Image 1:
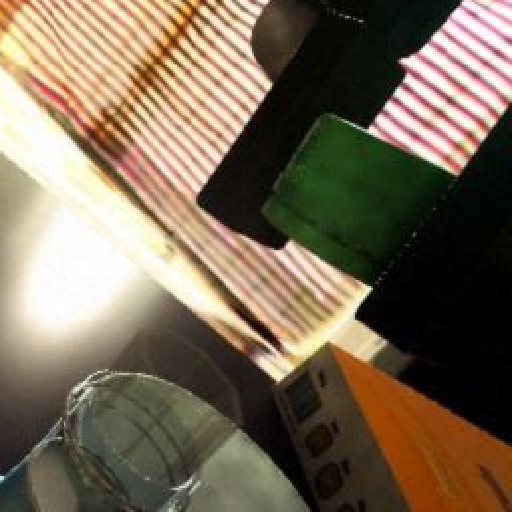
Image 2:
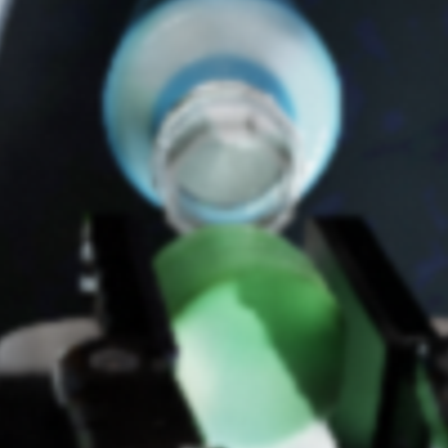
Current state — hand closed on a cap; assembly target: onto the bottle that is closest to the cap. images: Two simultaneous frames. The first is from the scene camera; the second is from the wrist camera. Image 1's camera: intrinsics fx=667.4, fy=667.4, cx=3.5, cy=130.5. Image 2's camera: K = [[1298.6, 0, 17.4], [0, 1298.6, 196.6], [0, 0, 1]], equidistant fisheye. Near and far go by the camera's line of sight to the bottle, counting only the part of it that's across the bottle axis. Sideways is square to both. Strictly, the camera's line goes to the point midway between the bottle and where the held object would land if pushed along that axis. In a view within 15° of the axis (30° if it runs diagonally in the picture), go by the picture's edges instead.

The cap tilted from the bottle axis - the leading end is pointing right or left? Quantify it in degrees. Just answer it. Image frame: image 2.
Left, 9°
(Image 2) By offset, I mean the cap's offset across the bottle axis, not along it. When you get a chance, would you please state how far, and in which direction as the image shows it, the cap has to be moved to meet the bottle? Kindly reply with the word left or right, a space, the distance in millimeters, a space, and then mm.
right 1.6 mm
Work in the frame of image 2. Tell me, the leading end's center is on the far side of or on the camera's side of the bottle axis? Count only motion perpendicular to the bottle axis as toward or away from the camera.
Far side
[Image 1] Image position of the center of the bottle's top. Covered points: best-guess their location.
(190, 374)
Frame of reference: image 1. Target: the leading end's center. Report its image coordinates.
(336, 253)
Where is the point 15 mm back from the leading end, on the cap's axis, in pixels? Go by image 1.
(390, 170)
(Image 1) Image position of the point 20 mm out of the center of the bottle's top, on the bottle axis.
(268, 287)
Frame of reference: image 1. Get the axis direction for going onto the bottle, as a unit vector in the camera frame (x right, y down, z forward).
[-0.50, 0.79, 0.35]
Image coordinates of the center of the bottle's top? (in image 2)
(230, 194)
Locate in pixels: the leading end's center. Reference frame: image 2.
(225, 312)
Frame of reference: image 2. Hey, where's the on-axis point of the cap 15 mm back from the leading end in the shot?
(247, 356)
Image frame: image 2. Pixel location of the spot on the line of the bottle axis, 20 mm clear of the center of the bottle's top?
(232, 232)
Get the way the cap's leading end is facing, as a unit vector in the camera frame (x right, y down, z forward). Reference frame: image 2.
[-0.03, -0.27, 0.96]
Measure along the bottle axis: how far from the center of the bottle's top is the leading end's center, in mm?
29.0 mm
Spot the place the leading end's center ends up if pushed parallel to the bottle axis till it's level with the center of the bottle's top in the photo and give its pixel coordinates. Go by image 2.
(222, 247)
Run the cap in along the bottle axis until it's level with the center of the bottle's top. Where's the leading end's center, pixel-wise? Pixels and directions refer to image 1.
(222, 377)
